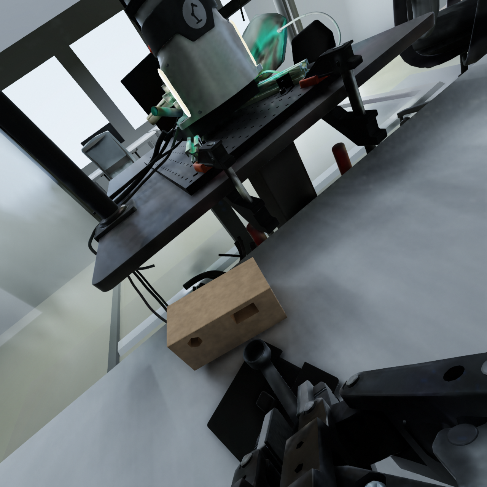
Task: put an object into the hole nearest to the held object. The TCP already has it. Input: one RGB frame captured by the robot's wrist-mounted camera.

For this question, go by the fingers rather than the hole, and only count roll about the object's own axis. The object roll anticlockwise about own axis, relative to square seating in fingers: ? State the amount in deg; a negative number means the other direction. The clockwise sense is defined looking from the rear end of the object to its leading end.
-5
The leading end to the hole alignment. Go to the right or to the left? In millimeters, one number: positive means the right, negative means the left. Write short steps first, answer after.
Leading end at (251, 345), hole at (244, 313)
Gap along the axis ≈ 31.6 mm
Pushed straight in, it lands at (240, 315)
Its miss has a component of 4.4 px to the left
Scale that way ≈ 1.18 px/mm
Offset = 4.4 / 1.18 = 3.7 mm
So: 3.7
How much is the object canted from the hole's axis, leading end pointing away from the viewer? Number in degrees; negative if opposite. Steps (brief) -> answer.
If it were straight, the object would be seen about 53° from end-on
It's seen about 43° from end-on
Its rear end leans 53 - 43 = 10° toward the viewer, so its leading end points away from the viewer
So: 10
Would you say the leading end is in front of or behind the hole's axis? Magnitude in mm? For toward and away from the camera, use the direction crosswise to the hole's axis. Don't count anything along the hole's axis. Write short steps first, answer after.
Leading end at (251, 345), hole at (244, 313)
Gap along the axis ≈ 31.6 mm
Pushed straight in, it lands at (240, 315)
Its miss has a component of 0.4 px away from the viewer
Scale that way ≈ 0.84 px/mm
Offset = 0.4 / 0.84 = 0.5 mm
So: 0.5 mm behind
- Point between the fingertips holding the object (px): (301, 416)
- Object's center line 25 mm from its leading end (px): (267, 368)
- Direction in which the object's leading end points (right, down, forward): [-0.38, -0.24, 0.89]
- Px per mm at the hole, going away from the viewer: 0.8
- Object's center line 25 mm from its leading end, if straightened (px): (262, 376)
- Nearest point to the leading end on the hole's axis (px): (256, 343)
